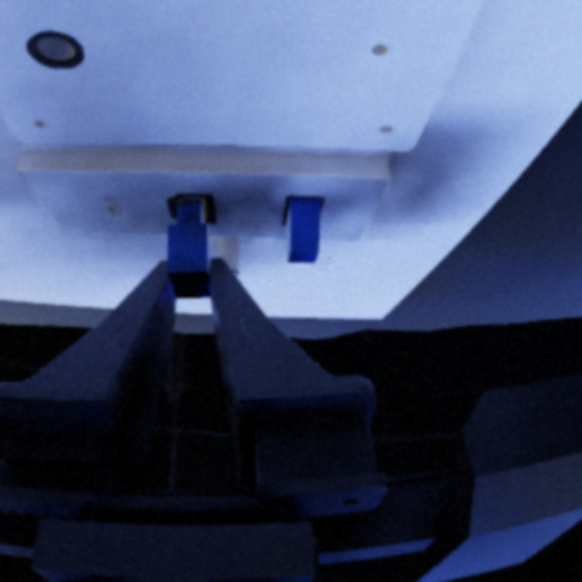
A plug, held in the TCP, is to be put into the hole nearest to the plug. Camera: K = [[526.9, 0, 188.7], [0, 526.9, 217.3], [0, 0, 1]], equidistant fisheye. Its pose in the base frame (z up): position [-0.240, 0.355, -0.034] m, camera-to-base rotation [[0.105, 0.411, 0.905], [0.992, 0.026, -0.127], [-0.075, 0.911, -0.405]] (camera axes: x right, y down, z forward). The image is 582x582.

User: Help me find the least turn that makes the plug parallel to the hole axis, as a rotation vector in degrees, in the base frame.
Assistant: [5, 6, 0]
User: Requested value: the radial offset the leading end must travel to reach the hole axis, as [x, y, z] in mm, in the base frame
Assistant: [2.0, 0.2, 0.0]
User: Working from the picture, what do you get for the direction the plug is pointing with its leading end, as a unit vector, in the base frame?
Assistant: [0.10, -0.08, -0.99]
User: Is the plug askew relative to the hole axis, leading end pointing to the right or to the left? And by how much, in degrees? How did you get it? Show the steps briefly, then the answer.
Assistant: Leading end at (191, 212)
20 mm back along its center line: (191, 266)
If it were straight, that would be at (186, 269)
The difference has a component of 4.3 px to the right
At about 3.16 px/mm, that's 4.3 / 3.16 = 1.4 mm
Its rear end leans asin(1.4 / 20) = 4° that way, so its leading end points to the left
Final answer: 4° left
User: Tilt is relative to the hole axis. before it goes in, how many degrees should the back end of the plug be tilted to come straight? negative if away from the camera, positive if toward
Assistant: -7°
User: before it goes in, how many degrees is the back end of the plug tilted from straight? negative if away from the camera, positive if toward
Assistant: +7°
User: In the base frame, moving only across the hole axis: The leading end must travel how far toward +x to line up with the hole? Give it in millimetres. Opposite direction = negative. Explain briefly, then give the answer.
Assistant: Move to the right ≈ 0.5 mm, along [0.13, 0.99, 0.00]
Move further from the camera ≈ 1.9 mm, along [0.99, -0.13, 0.00]
x: 0.5 × 0.13 + 1.9 × 0.99 = 1.9 mm
Final answer: +1.9
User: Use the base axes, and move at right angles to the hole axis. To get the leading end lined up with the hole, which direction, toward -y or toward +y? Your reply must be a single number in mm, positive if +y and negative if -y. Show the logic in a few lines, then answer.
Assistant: Move to the right ≈ 0.5 mm, along [0.13, 0.99, 0.00]
Move further from the camera ≈ 1.9 mm, along [0.99, -0.13, 0.00]
y: 0.5 × 0.99 + 1.9 × -0.13 = 0.2 mm
Final answer: +0.2
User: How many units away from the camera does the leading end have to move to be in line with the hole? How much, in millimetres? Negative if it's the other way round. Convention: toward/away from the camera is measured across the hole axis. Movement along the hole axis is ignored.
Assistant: +1.9
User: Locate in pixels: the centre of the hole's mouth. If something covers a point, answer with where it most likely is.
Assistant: (193, 209)
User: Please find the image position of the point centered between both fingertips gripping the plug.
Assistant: (196, 266)
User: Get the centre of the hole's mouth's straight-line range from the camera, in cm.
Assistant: 17.8 cm
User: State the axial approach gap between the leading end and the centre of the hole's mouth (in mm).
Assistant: 2.0
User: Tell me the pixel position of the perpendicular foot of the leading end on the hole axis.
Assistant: (192, 214)
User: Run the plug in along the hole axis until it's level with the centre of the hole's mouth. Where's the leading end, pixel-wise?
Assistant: (191, 206)
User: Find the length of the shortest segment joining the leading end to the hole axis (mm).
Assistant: 2.0
